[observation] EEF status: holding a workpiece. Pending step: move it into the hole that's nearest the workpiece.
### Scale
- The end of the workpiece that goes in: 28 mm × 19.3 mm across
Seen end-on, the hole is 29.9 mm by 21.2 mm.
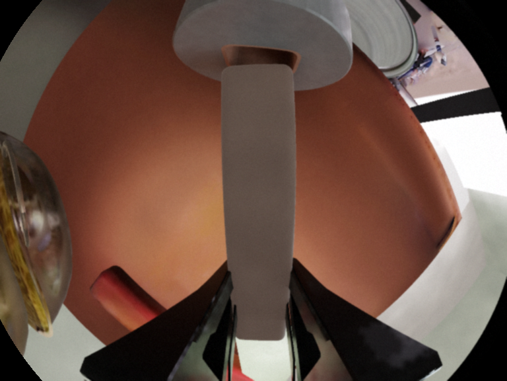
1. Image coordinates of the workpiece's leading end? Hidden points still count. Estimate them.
[257, 70]

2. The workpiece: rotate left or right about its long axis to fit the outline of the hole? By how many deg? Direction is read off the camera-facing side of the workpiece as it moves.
right, 2°

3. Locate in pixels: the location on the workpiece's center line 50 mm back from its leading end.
[259, 188]

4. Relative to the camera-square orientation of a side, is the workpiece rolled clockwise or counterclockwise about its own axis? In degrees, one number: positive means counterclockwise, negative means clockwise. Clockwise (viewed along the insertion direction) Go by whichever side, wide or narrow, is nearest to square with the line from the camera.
+2

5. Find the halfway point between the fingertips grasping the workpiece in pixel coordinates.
[259, 269]

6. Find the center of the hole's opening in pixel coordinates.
[260, 60]

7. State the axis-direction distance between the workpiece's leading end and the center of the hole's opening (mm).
7 mm

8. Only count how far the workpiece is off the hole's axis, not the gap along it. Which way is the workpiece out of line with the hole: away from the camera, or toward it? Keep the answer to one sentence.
It is out of line toward the camera.

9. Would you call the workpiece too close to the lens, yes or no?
Yes

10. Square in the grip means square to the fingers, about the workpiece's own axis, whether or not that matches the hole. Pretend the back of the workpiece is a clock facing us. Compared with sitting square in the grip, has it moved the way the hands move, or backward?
It has moved backward, 3°.

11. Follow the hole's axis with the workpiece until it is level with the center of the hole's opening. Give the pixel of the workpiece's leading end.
[259, 57]

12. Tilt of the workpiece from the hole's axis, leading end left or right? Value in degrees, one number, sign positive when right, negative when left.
-8

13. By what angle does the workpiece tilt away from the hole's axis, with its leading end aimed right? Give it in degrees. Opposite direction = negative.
-8

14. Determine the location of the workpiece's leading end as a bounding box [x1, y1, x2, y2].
[222, 61, 290, 80]

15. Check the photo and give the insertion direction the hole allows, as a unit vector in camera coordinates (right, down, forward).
[0.12, -0.98, -0.15]

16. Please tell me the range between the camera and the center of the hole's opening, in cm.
9.2 cm

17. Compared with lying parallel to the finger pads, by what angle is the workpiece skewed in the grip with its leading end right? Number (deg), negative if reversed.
0

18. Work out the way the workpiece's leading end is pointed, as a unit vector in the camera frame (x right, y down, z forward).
[-0.02, -0.99, -0.16]

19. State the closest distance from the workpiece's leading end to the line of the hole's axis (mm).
2 mm
